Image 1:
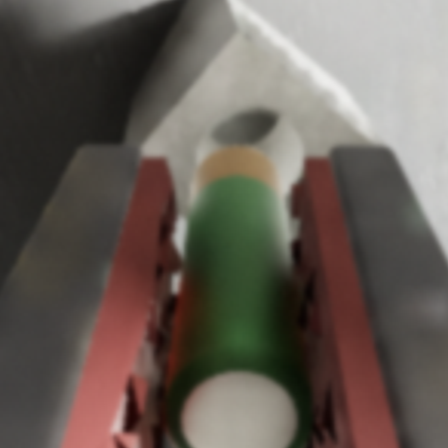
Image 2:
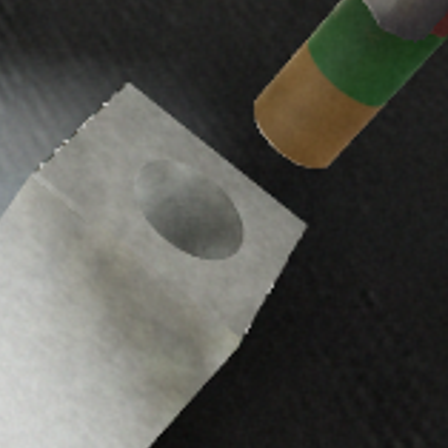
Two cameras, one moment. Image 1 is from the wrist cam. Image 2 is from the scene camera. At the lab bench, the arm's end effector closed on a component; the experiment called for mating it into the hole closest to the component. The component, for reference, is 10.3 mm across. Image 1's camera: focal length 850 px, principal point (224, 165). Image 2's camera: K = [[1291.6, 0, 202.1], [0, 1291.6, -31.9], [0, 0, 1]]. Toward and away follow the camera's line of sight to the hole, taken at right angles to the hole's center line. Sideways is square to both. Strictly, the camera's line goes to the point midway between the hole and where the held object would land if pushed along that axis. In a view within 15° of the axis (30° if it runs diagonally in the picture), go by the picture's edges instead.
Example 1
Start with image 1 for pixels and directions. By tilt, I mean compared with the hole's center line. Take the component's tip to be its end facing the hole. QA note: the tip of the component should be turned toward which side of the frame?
Left
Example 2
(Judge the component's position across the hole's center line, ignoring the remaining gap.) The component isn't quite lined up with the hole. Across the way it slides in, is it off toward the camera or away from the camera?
toward
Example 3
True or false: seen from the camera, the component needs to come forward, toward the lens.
False
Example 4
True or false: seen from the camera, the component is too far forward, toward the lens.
True
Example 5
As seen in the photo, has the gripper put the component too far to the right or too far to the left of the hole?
It has put it too far to the left.
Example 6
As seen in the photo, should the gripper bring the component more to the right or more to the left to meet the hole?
It should bring it more to the right.
